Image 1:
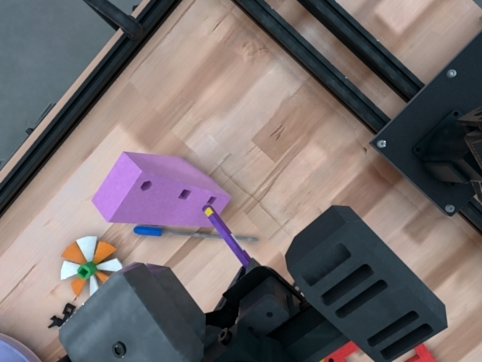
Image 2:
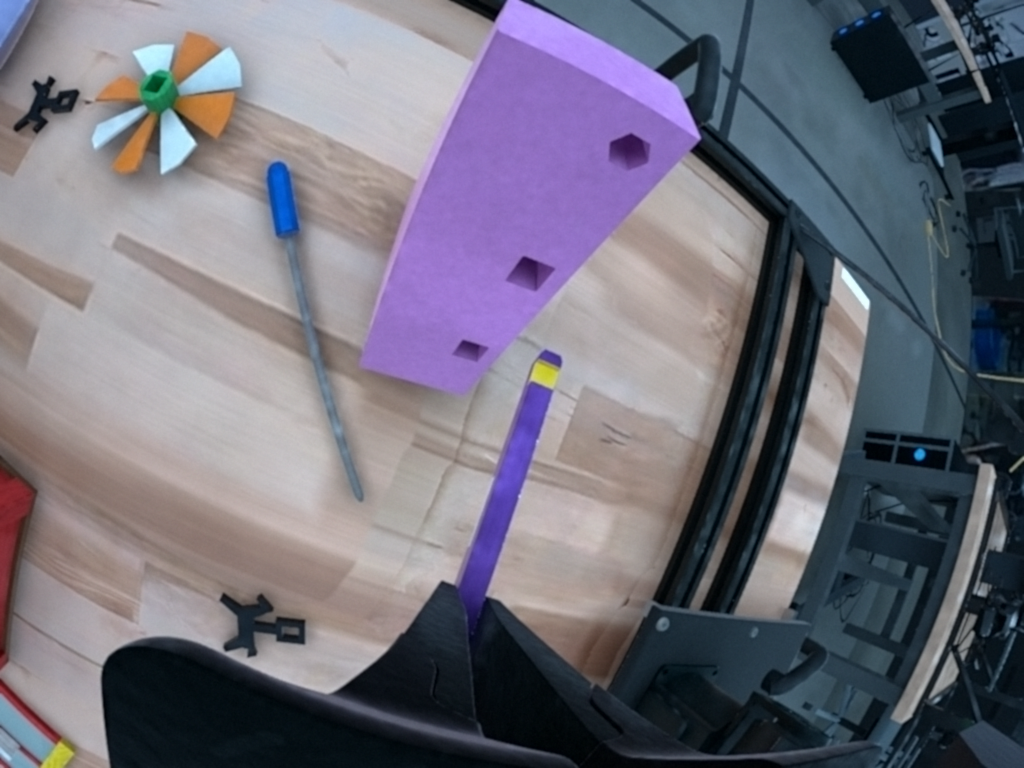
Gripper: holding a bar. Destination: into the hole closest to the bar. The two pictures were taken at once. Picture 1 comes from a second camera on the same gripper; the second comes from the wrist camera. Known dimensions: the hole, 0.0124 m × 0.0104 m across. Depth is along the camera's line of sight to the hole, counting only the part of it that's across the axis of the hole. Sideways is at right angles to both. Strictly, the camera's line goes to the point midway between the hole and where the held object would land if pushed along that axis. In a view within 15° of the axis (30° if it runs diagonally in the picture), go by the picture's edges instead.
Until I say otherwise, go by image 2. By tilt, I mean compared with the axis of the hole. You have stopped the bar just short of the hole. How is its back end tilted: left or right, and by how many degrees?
Left, 14°
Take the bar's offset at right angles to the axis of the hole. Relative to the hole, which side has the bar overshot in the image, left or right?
Right
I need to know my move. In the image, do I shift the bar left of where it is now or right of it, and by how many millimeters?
Left of it, 6.4 mm
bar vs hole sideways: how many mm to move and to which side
6.4 mm, left
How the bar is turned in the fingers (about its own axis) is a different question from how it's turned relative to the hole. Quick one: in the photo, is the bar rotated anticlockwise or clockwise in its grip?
It's rotated anticlockwise in its grip.
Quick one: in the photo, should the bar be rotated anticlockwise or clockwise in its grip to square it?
It should be rotated clockwise in its grip.
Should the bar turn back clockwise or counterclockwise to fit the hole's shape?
clockwise
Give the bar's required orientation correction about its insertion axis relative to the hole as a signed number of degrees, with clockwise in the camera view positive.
9°
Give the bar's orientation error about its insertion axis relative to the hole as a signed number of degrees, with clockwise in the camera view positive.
-9°
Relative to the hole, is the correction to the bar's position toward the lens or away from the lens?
Toward the lens
